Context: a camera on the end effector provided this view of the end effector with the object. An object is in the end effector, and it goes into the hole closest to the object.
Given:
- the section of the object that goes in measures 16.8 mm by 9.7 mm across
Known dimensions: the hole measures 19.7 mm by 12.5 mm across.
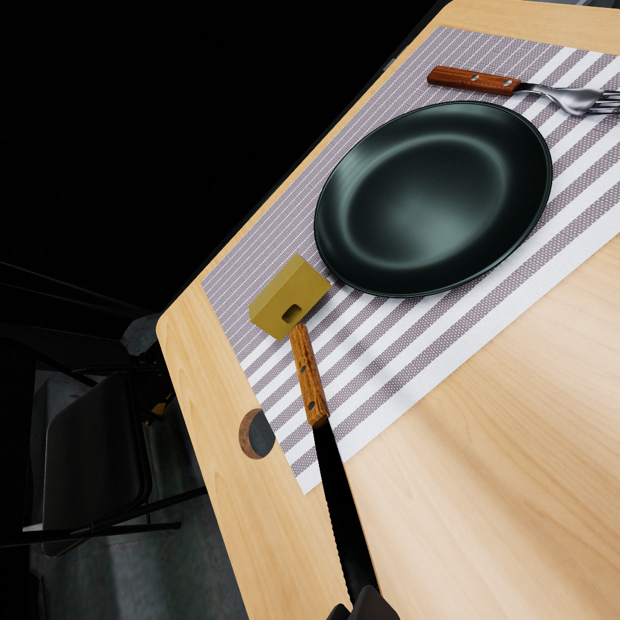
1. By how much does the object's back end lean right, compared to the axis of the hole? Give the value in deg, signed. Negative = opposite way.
-5

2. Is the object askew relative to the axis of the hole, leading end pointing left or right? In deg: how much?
right, 5 degrees

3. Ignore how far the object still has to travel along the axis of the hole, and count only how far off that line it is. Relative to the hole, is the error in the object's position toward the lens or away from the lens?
Away from the lens

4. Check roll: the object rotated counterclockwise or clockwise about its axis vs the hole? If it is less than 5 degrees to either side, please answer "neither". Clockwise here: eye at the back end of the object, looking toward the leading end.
neither

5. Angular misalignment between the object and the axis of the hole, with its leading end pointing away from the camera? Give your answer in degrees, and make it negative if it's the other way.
-5

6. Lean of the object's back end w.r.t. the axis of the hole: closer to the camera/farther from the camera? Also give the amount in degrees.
farther, 5 degrees

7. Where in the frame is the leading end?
(297, 329)

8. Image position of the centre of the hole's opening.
(292, 314)

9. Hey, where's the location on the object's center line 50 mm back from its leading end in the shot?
(306, 366)

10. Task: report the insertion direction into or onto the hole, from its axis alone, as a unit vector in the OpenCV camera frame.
[-0.22, -0.39, 0.89]

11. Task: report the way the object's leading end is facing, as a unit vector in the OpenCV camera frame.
[-0.18, -0.49, 0.86]

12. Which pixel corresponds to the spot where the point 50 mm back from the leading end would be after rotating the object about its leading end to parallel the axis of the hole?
(310, 359)

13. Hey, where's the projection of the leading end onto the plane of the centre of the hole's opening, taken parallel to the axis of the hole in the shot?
(293, 320)

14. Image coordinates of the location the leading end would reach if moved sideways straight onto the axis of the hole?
(295, 322)
